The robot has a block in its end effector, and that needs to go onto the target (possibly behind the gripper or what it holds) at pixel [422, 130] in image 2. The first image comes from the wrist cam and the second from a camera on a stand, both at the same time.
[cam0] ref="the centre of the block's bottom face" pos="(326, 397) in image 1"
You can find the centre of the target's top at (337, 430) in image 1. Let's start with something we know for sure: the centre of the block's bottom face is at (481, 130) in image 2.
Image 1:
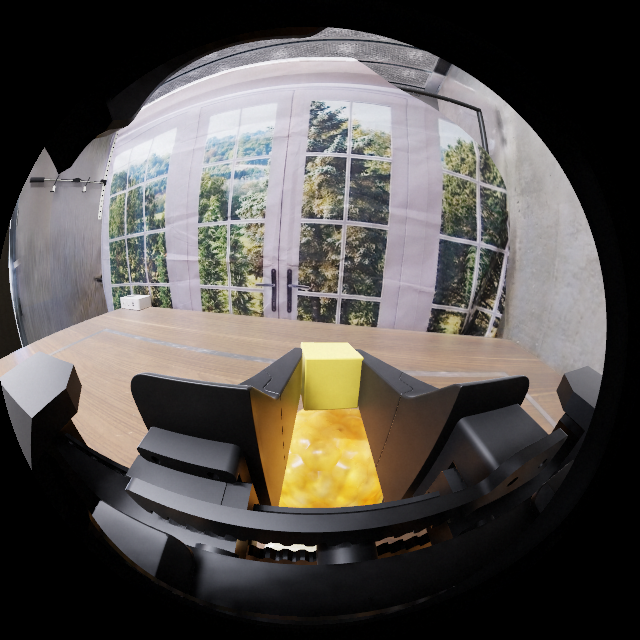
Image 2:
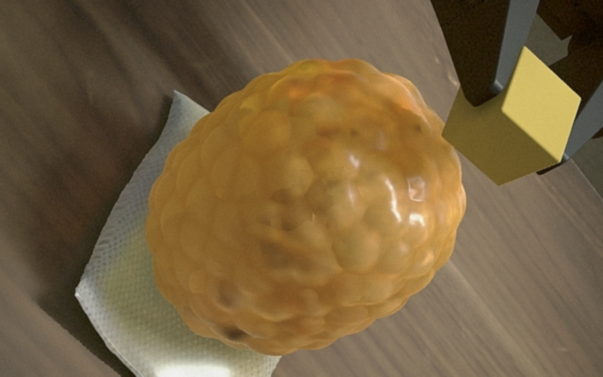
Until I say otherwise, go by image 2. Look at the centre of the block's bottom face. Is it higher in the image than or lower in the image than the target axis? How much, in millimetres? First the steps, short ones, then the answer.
Leading end at (481, 130), target at (422, 130)
Gap along the axis ≈ 19.2 mm
Pushed straight on, it lands at (433, 155)
Its miss has a component of 26.9 px toward the bottom of the picture
Scale that way ≈ 3.4 px/mm
Offset = 26.9 / 3.4 = 7.9 mm
Answer: lower, 7.9 mm
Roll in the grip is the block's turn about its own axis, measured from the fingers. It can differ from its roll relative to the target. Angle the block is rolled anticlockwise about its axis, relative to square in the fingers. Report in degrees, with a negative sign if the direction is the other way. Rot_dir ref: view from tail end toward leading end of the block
6
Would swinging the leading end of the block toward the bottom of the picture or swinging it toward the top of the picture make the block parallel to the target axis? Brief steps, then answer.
Leading end at (481, 130)
20 mm back along its center line: (530, 108)
If it were straight, that would be at (533, 102)
The difference has a component of 4.2 px toward the bottom of the picture
At about 3.58 px/mm, that's 4.2 / 3.58 = 1.2 mm
Its tail end leans asin(1.2 / 20) = 3° that way, so its leading end points toward the top of the picture
Answer: down
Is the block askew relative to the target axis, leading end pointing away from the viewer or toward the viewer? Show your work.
Leading end at (481, 130)
20 mm back along its center line: (530, 108)
If it were straight, that would be at (533, 102)
The difference has a component of 4.6 px toward the viewer
At about 1.96 px/mm, that's 4.6 / 1.96 = 2.3 mm
Its tail end leans asin(2.3 / 20) = 7° that way, so its leading end points away from the viewer
Answer: away
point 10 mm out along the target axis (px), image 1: (339, 416)
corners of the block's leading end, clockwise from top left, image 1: (299, 386), (344, 385), (358, 408), (303, 411)
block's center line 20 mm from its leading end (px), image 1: (329, 358)
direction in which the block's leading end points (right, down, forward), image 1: [-0.05, 0.99, 0.16]
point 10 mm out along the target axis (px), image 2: (446, 117)
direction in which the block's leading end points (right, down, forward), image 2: [-0.62, 0.27, 0.74]
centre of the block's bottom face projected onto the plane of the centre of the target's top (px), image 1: (324, 425)
